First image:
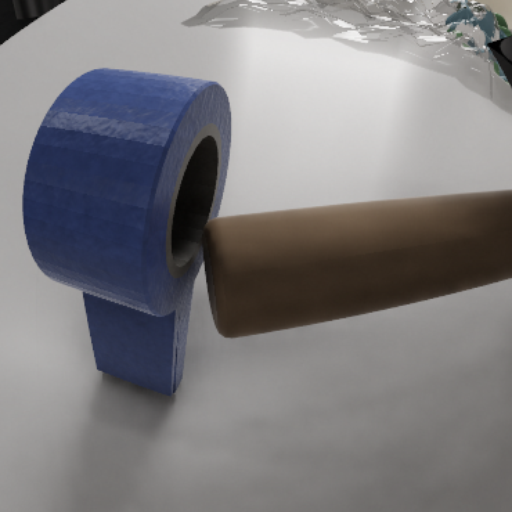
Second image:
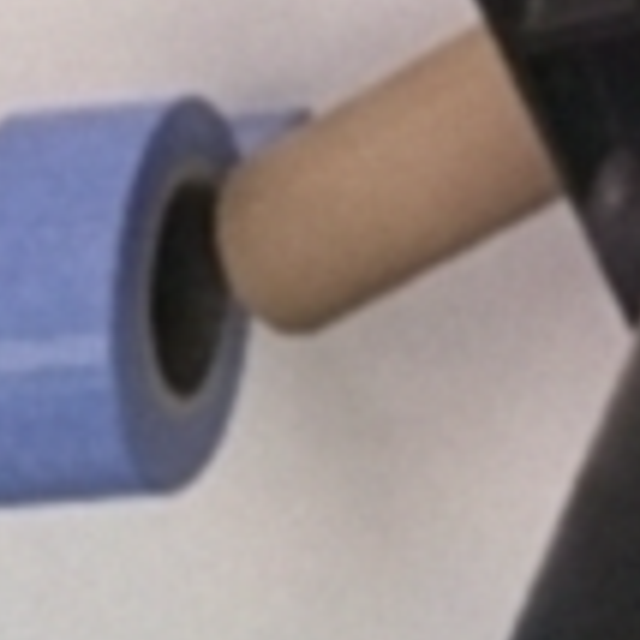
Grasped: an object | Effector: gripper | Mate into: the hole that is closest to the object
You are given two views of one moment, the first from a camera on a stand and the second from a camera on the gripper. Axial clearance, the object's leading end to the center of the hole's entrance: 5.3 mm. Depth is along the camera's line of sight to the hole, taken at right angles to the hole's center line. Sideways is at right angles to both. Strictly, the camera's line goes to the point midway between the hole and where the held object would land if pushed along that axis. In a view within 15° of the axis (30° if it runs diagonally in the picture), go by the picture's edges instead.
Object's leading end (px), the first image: [209, 280]
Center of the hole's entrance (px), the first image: [197, 201]
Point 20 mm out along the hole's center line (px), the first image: [295, 225]
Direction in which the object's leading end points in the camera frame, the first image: [-0.98, 0.13, -0.15]
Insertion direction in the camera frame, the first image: [-0.96, -0.25, 0.14]
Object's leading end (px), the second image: [271, 250]
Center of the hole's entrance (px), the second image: [192, 283]
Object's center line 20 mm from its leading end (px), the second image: [379, 188]
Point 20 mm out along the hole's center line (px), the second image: [338, 270]
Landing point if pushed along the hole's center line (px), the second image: [235, 253]
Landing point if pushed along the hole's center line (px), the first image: [185, 273]

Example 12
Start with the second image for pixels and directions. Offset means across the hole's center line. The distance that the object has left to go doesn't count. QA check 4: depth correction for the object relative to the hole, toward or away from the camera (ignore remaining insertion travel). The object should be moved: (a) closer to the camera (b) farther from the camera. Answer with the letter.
a

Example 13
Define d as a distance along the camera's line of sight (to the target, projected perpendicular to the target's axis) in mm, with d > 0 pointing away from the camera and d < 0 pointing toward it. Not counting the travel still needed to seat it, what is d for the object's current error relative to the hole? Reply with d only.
15.7

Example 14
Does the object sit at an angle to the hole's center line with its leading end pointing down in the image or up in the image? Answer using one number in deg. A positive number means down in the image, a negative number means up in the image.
19

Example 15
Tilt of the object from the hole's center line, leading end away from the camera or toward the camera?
Away

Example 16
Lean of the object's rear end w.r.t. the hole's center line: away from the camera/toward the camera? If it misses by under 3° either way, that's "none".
Toward

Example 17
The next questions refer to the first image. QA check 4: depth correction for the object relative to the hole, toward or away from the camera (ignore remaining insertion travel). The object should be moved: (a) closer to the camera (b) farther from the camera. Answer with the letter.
a

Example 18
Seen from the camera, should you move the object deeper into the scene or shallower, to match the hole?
Shallower
